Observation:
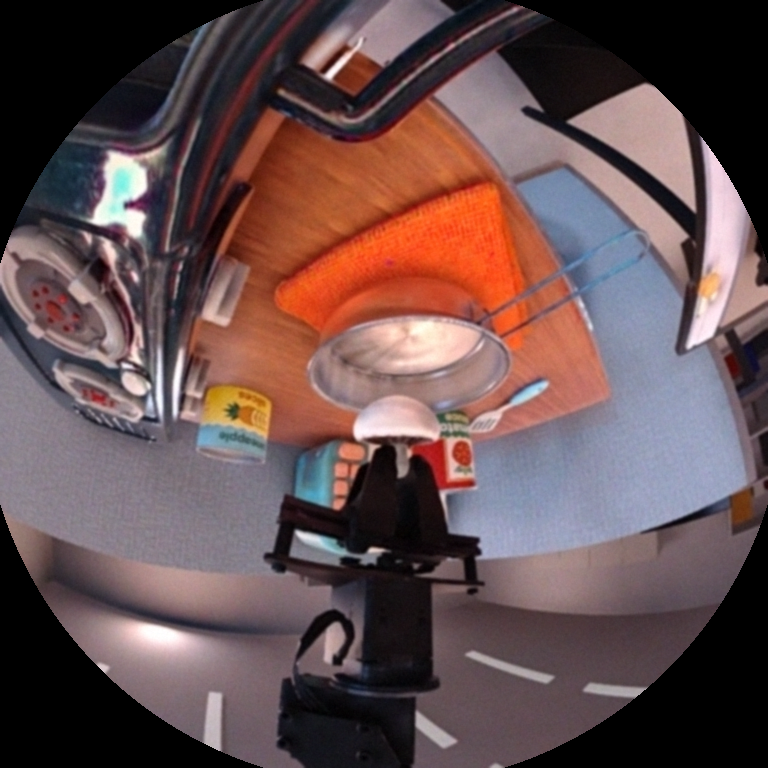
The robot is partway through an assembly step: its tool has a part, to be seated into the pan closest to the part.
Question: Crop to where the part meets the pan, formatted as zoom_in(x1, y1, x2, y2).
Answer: zoom_in(250, 140, 640, 530)
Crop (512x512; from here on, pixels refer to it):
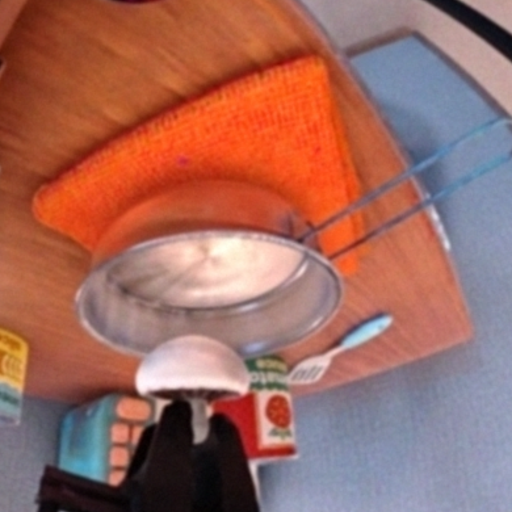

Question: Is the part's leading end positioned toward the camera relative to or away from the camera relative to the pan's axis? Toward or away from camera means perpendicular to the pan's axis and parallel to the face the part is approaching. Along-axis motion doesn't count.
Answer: Away

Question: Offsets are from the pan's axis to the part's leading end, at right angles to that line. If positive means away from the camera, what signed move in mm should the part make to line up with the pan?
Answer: -16.2 mm

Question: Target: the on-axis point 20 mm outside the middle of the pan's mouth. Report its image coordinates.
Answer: [211, 369]

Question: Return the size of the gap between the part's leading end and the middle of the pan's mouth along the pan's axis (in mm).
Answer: 0.1

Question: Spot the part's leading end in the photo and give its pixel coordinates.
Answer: [193, 337]

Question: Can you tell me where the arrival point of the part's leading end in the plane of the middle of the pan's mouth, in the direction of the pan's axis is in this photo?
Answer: [193, 337]

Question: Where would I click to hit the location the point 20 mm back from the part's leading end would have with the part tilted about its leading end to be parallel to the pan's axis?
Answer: [195, 384]

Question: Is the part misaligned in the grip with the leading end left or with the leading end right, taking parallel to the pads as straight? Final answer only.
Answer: Left

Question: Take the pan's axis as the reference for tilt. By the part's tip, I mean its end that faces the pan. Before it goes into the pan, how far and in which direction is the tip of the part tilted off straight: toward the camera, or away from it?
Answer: 7° toward the camera

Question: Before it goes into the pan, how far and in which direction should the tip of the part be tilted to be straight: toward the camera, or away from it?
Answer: 7° away from the camera

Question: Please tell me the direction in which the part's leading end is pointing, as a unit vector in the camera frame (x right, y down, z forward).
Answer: [0.02, -0.94, 0.33]

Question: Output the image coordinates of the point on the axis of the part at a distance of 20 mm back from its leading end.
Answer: [192, 385]

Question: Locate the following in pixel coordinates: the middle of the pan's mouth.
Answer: [208, 318]

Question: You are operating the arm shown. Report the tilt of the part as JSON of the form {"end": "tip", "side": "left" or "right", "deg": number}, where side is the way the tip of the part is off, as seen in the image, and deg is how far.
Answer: {"end": "tip", "side": "right", "deg": 3}

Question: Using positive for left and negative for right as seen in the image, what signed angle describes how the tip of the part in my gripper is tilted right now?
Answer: -3°

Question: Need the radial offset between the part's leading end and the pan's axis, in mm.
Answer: 17.4
